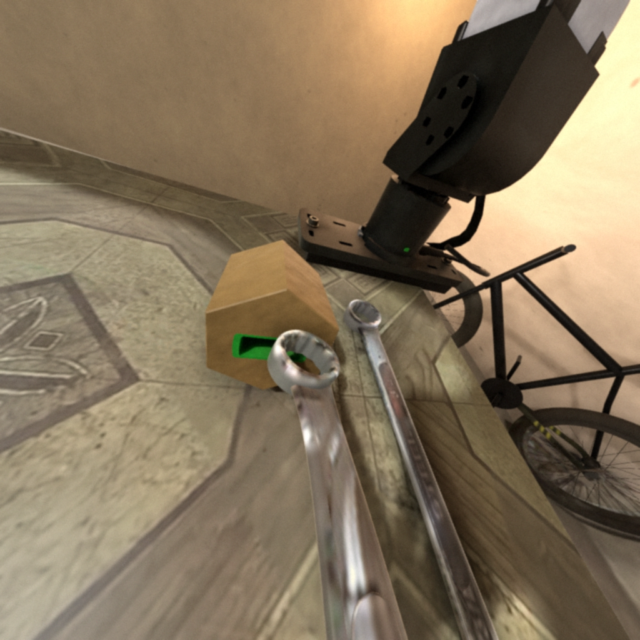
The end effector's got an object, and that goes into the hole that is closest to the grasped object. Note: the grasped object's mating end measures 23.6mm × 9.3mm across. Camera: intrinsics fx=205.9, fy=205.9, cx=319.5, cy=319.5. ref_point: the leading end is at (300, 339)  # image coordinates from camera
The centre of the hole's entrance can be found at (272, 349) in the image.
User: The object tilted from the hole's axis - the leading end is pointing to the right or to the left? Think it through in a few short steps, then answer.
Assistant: Leading end at (300, 339)
50 mm back along its center line: (333, 511)
If it were straight, that would be at (324, 515)
The difference has a component of 8.6 px to the right
At about 5.24 px/mm, that's 8.6 / 5.24 = 1.6 mm
Its back end leans asin(1.6 / 50) = 2° that way, so its leading end points to the left
Answer: Left
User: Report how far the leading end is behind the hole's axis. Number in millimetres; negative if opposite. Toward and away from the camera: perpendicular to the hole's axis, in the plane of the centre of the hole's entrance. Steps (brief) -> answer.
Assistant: Leading end at (300, 339), hole at (272, 349)
Gap along the axis ≈ 0.9 mm
Pushed straight in, it lands at (300, 337)
Its miss has a component of 9.7 px toward the viewer
Scale that way ≈ 1.86 px/mm
Offset = 9.7 / 1.86 = 5.2 mm
Answer: -5.2
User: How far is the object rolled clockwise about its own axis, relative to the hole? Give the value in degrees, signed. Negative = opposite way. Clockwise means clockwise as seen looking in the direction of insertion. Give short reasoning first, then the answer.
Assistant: Across its leading end, its midline runs from (286, 335) to (313, 342)
Matched to the hole, that would run from (285, 337) to (314, 340)
So it's rolled about 12° clockwise
Answer: +12
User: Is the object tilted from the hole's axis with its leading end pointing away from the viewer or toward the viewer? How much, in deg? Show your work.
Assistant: Leading end at (300, 339)
50 mm back along its center line: (333, 511)
If it were straight, that would be at (324, 515)
The difference has a component of 2.5 px toward the viewer
At about 1.21 px/mm, that's 2.5 / 1.21 = 2.1 mm
Its back end leans asin(2.1 / 50) = 2° that way, so its leading end points away from the viewer
Answer: Away, 2°
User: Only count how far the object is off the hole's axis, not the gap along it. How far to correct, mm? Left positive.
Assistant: 10.8 mm
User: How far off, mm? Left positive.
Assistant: -10.8 mm
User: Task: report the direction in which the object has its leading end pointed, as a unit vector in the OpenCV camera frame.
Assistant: [-0.20, -0.58, 0.79]
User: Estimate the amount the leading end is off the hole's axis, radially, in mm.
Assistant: 12.0 mm
